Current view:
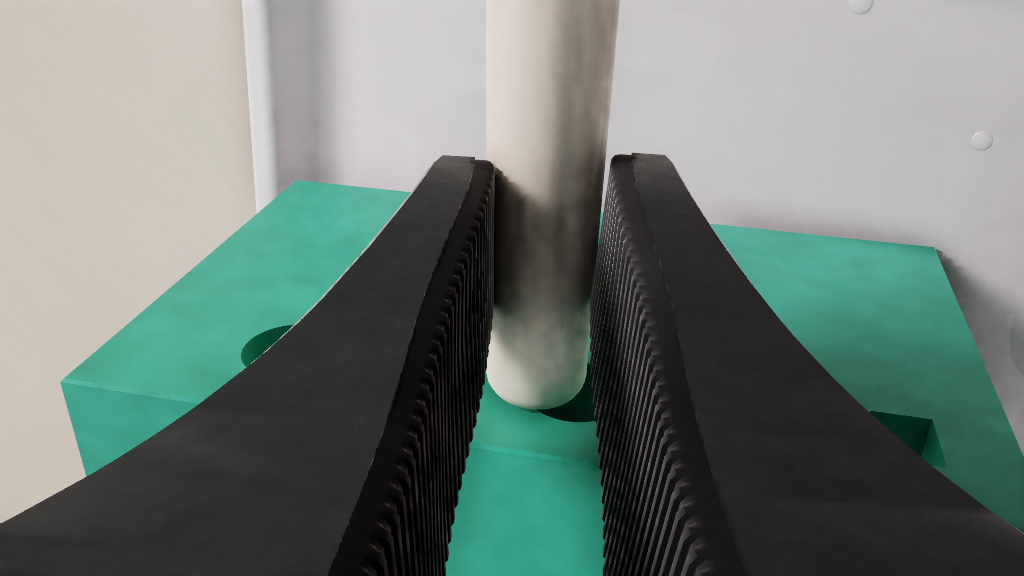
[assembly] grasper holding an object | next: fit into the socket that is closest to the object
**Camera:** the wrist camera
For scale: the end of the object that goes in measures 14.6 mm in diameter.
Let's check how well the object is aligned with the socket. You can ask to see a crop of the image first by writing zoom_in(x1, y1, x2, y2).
zoom_in(290, 90, 710, 510)
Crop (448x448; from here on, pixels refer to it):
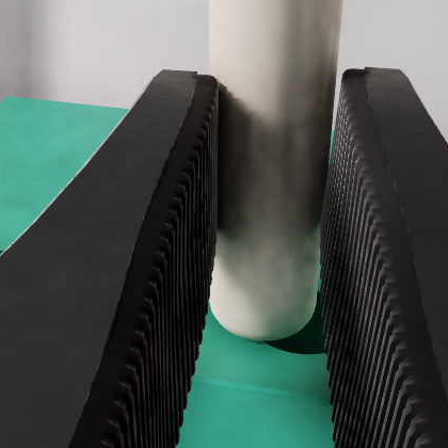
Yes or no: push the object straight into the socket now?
No. Swing the object's tail end 8° to the far side, pivoting on its leading end. Move the object 5.9 mm right. Then slide it straight in.
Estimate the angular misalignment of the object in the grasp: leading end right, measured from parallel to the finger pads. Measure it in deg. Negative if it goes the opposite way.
+1
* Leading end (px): [262, 312]
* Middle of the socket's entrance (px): [304, 320]
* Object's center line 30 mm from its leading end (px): [270, 126]
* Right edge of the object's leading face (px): [312, 315]
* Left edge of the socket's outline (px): [249, 317]
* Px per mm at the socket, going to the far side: 4.2
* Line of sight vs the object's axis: 47°
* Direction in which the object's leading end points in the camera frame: [-0.02, 0.80, 0.60]
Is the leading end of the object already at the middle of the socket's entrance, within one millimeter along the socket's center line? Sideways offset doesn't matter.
Yes
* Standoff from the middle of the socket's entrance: 0.8 mm
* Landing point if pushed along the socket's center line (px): [261, 316]
